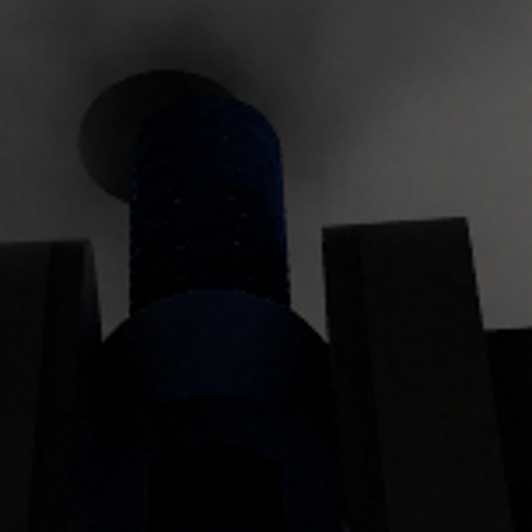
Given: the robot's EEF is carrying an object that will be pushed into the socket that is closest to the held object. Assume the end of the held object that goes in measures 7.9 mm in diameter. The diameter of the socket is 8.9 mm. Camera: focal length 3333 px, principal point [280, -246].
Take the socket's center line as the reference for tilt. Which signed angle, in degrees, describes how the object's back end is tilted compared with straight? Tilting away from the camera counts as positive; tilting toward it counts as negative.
-3°
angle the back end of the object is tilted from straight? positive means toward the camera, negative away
+3°
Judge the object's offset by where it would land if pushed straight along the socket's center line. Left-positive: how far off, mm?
-2.1 mm
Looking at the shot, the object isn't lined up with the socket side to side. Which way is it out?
Right
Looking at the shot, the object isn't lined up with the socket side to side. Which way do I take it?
Left
